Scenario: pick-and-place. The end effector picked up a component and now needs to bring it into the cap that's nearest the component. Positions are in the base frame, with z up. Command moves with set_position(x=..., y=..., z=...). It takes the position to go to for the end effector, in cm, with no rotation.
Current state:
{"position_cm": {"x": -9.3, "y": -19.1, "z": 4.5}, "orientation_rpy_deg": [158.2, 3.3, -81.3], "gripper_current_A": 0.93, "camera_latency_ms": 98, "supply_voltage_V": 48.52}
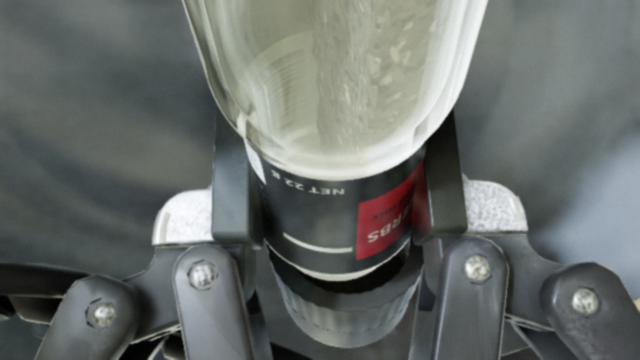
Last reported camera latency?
98 ms
